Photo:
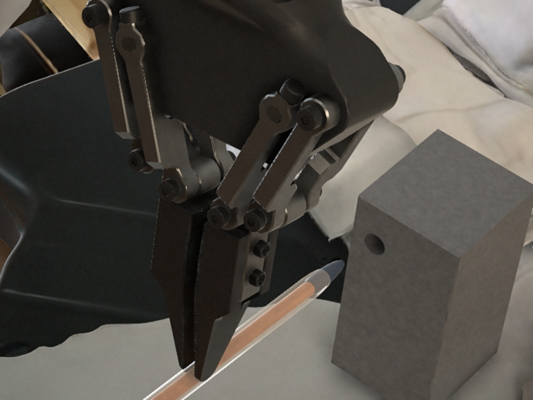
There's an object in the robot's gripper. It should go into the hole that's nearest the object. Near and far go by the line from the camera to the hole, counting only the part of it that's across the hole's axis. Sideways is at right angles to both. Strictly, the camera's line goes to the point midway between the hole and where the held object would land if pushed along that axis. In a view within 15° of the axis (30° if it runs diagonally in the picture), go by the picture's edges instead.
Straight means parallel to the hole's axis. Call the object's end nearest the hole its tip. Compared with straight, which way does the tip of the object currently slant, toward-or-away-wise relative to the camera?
Away from the camera
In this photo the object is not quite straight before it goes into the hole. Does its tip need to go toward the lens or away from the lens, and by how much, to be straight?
Toward the lens, 4°
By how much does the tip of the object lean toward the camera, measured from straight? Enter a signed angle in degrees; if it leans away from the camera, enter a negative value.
-4°
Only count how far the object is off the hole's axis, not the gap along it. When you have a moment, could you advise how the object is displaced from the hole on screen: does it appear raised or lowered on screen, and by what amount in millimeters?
Raised, 2 mm
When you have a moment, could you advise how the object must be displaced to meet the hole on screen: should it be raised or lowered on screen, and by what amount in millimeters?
Lowered, 2 mm
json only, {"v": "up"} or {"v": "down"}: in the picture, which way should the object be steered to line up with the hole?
{"v": "down"}
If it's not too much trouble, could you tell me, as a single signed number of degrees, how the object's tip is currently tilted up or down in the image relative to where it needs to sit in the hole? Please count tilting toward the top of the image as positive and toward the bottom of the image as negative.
-2°
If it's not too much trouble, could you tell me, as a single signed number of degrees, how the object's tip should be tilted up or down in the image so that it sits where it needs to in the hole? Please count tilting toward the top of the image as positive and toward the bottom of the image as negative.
+2°
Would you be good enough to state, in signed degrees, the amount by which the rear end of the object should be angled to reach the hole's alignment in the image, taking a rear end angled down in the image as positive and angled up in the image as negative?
+2°
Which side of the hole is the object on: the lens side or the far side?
the lens side
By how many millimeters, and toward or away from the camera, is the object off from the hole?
3 mm toward the camera.
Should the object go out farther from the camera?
Yes
